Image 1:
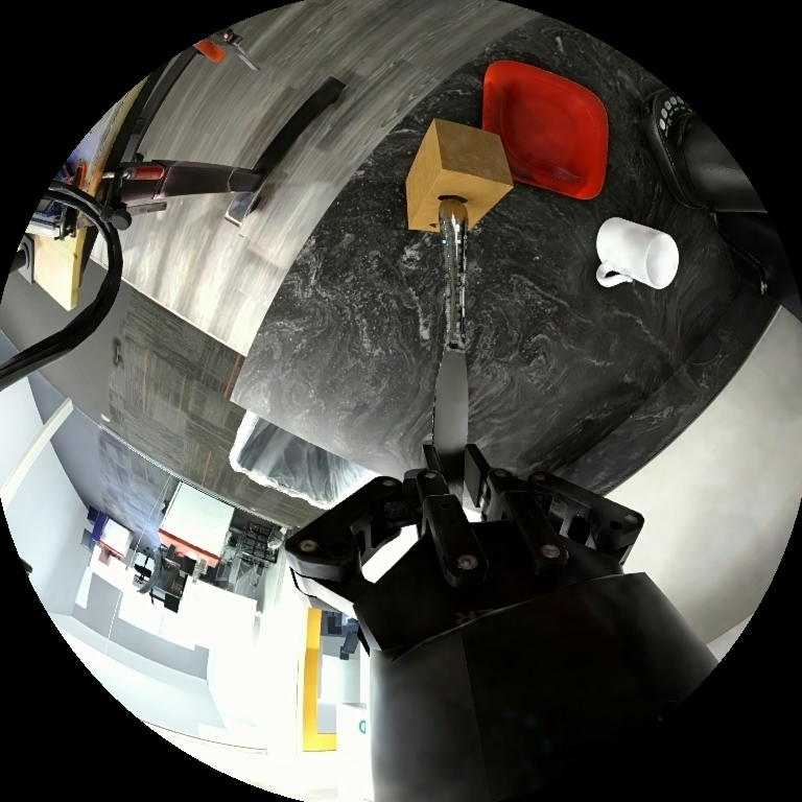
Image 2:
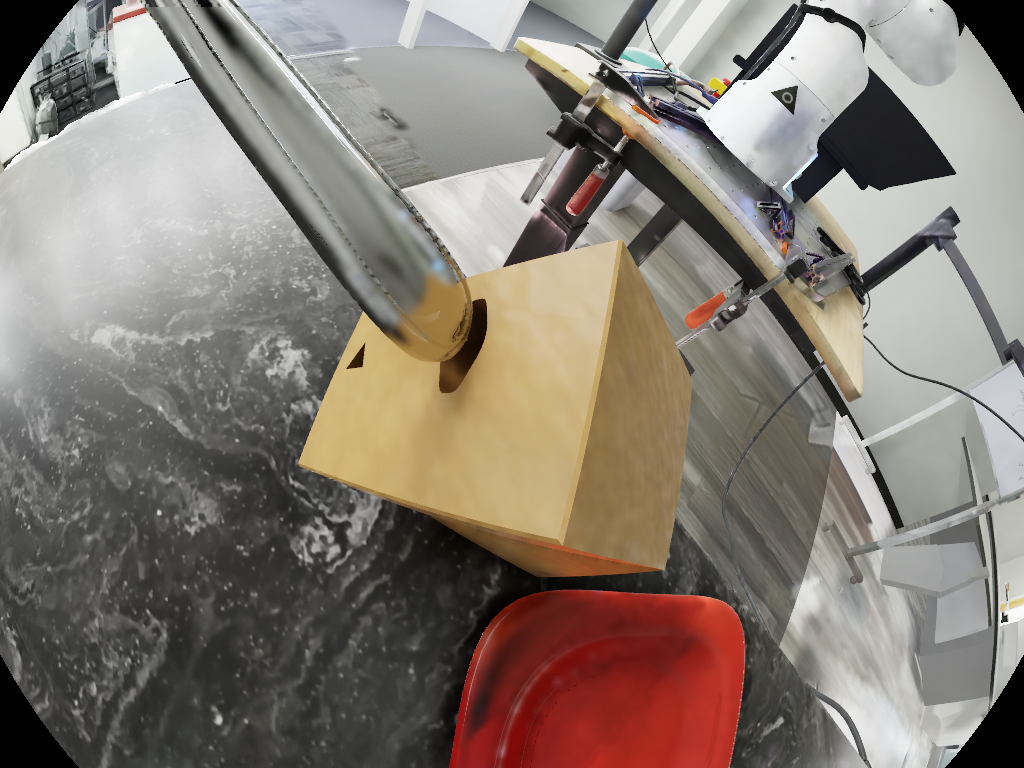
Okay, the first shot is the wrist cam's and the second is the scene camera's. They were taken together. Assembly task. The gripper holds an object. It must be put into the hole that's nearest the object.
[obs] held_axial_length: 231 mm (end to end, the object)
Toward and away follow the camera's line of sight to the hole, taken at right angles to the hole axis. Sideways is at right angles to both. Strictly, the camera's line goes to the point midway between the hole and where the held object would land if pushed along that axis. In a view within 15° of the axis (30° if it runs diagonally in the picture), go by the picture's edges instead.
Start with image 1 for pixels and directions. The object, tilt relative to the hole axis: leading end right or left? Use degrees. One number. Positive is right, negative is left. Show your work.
Leading end at (452,200)
50 mm back along its center line: (454,253)
If it were straight, that would be at (459,258)
The difference has a component of 4.0 px left
At about 1.48 px/mm, that's 4.0 / 1.48 = 2.7 mm
Its rear end leans asin(2.7 / 50) = 3° that way, so its leading end points right
=> 3

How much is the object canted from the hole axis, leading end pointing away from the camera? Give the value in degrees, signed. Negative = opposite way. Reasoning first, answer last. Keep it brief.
Leading end at (452,200)
50 mm back along its center line: (454,253)
If it were straight, that would be at (459,258)
The difference has a component of 4.4 px towards the camera
At about 0.57 px/mm, that's 4.4 / 0.57 = 7.7 mm
Its rear end leans asin(7.7 / 50) = 9° that way, so its leading end points away from the camera
=> 9

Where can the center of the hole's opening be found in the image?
(452,199)

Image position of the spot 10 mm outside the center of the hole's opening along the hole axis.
(454,209)

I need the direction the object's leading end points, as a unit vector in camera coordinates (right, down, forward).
[0.05, -1.00, 0.05]

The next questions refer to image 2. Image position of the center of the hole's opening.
(463,343)

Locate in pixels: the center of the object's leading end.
(460,340)

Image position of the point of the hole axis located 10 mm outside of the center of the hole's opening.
(429,316)

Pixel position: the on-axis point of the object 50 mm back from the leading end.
(293,135)

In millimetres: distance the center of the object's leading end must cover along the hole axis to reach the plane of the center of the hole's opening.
0.8 mm

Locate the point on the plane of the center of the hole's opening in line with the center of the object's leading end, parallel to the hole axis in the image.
(463,342)

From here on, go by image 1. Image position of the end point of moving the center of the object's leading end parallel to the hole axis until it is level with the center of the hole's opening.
(452,199)
